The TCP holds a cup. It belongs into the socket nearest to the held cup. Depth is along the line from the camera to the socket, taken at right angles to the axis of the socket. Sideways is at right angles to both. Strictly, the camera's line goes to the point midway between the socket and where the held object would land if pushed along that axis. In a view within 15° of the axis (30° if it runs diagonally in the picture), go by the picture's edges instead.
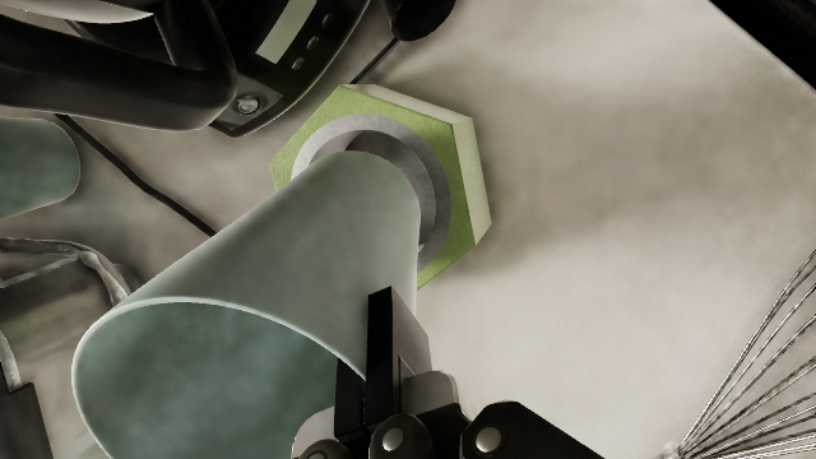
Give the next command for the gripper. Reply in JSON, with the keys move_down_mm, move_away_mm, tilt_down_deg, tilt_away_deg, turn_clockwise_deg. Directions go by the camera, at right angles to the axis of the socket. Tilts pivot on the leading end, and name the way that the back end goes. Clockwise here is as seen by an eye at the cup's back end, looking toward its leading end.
{"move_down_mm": -0.4, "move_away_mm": 0.0, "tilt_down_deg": -17, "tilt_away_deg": 1, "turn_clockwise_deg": 0}
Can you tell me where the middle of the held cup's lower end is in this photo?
(359, 207)
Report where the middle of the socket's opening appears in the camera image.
(366, 202)
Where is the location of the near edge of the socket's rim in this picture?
(427, 170)
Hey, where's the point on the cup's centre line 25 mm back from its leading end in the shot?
(344, 234)
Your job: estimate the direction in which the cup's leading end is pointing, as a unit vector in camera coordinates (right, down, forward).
[0.16, -0.49, 0.85]
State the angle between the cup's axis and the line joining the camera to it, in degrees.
31
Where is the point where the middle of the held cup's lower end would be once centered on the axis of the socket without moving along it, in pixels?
(358, 206)
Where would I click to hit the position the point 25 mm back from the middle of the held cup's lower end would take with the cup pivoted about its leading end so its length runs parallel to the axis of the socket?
(334, 220)
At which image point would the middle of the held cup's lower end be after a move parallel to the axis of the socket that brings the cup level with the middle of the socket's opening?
(367, 203)
